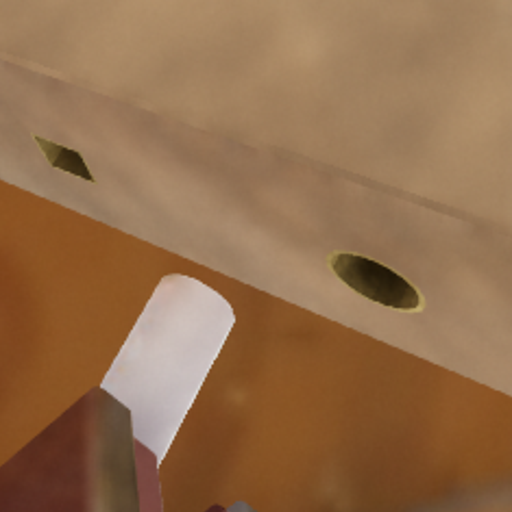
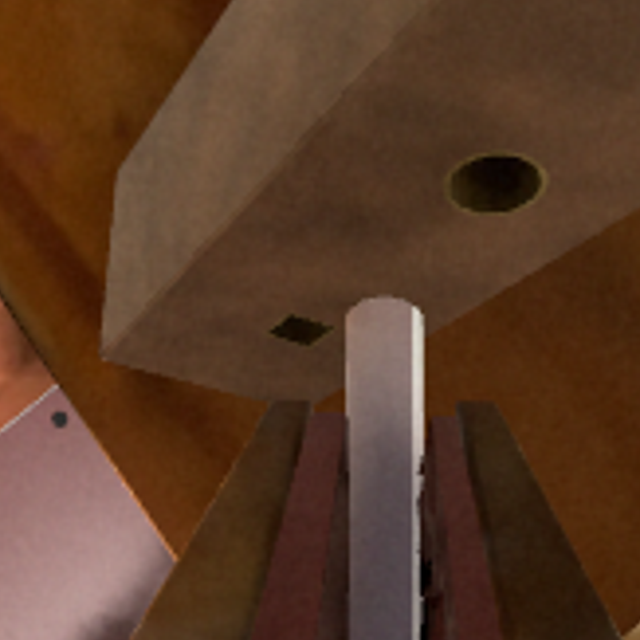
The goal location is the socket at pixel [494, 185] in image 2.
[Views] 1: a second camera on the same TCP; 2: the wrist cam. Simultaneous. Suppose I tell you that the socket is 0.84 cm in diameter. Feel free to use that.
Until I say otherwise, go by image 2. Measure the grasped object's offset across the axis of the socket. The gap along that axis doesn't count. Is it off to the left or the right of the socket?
left

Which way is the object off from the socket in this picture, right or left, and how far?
Left, 10.5 mm

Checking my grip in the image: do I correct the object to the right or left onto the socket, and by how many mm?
Right, 10.5 mm

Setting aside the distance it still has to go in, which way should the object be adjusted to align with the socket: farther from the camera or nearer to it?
Nearer

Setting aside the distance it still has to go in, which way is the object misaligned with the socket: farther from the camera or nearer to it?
Farther
